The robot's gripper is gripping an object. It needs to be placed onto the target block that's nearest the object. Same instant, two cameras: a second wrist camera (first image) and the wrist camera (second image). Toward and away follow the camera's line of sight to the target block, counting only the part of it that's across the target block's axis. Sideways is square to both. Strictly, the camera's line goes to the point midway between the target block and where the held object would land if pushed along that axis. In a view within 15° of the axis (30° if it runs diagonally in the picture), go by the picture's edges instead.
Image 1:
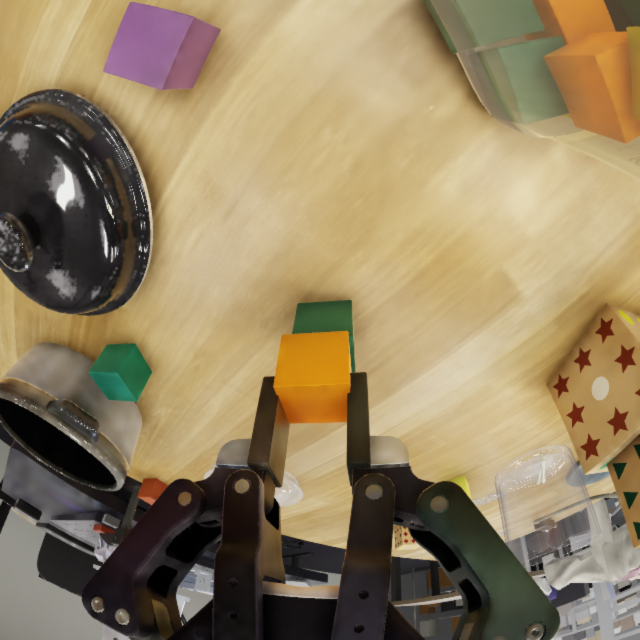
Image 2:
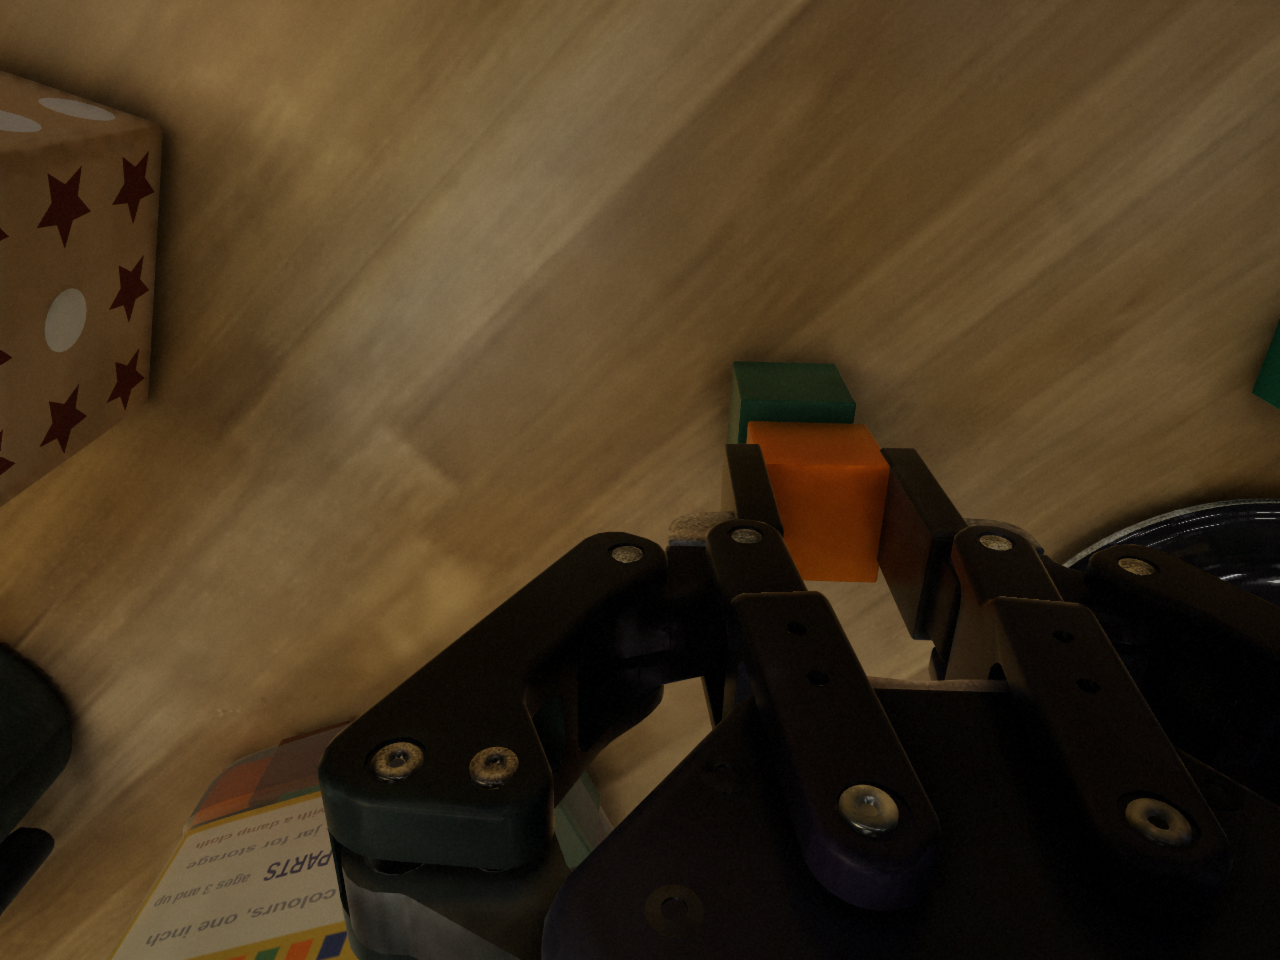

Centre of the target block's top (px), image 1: [324, 359]
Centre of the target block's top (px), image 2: [793, 453]
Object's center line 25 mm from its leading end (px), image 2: [819, 524]
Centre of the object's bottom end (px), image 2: [801, 475]
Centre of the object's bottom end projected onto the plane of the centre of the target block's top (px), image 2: [800, 472]

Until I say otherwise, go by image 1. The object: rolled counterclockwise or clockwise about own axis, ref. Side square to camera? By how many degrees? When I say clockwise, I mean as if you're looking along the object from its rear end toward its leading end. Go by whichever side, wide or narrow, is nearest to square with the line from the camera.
Counterclockwise, 9°
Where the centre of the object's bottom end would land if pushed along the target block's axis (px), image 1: [318, 351]
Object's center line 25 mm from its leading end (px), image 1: [315, 405]

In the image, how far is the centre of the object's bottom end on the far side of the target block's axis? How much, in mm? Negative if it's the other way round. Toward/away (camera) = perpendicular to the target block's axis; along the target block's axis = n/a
-4.5
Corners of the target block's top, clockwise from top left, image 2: [741, 399], [857, 402], [842, 503], [732, 500]
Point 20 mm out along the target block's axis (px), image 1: [322, 396]
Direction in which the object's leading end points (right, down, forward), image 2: [0.03, -0.40, 0.92]
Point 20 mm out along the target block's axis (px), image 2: [806, 496]
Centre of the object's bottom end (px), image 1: [318, 354]

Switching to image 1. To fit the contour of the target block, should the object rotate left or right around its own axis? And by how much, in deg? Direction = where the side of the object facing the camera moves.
0°

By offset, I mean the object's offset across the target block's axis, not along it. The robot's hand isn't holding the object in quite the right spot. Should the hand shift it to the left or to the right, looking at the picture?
It should shift it to the right.

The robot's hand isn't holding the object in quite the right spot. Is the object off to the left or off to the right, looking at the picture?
It's off to the left.

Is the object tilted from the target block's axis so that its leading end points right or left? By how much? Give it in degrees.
Left, 1°

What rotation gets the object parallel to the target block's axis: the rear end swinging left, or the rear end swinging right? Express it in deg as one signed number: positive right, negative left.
-1

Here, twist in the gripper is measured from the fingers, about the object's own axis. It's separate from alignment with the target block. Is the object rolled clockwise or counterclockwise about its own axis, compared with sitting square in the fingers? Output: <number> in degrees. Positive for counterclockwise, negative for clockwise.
0

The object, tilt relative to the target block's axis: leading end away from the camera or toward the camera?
Toward

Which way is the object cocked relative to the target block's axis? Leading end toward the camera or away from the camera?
Toward
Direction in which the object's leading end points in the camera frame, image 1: [0.04, -0.68, 0.73]
